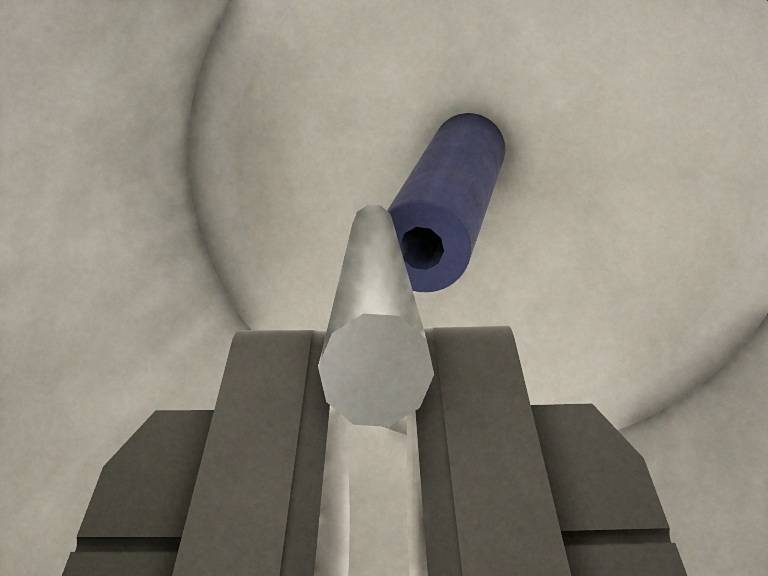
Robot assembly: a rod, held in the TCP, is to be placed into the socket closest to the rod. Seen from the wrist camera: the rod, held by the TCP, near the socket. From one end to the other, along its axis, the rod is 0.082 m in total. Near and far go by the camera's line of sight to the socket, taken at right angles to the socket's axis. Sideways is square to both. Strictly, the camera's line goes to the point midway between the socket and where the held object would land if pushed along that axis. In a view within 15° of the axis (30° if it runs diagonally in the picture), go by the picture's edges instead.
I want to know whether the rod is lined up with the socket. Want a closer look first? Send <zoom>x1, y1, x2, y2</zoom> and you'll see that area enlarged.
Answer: <zoom>240, 140, 500, 400</zoom>
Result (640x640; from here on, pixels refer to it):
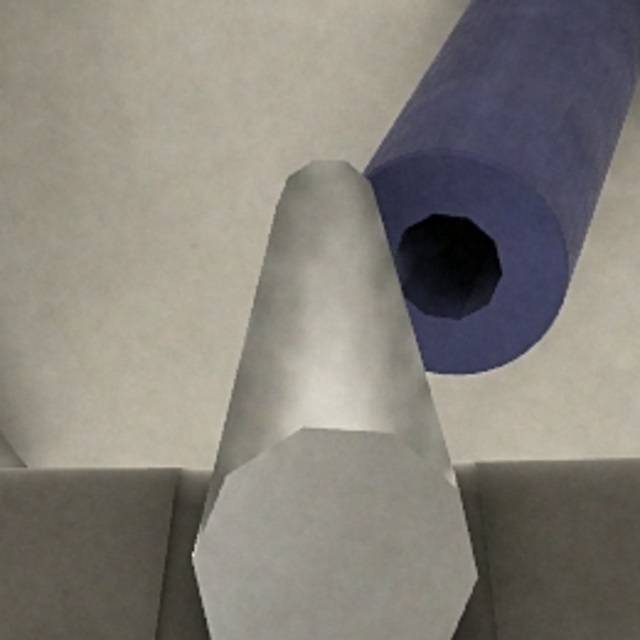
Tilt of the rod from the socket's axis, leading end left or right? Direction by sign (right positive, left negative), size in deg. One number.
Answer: -4
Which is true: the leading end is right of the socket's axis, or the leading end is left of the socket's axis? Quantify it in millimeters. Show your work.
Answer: Leading end at [326, 210], socket at [446, 267]
Gap along the axis ≈ 3.0 mm
Pushed straight in, it lands at [338, 191]
Its miss has a component of 131.2 px left
Scale that way ≈ 17.16 px/mm
Offset = 131.2 / 17.16 = 7.6 mm
Answer: left, 7.6 mm
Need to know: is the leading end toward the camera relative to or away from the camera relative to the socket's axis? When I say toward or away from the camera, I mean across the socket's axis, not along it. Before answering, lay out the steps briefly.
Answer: Leading end at [326, 210], socket at [446, 267]
Gap along the axis ≈ 3.0 mm
Pushed straight in, it lands at [338, 191]
Its miss has a component of 13.4 px toward the camera
Scale that way ≈ 15.67 px/mm
Offset = 13.4 / 15.67 = 0.9 mm
Answer: toward
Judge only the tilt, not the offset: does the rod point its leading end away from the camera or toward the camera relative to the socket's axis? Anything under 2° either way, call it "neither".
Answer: away
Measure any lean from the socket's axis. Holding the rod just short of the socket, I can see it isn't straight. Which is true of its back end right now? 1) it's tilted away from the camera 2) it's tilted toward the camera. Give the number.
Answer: 2
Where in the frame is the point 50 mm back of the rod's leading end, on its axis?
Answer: [331, 338]
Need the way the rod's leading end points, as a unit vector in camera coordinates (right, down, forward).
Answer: [-0.02, -0.16, 0.99]
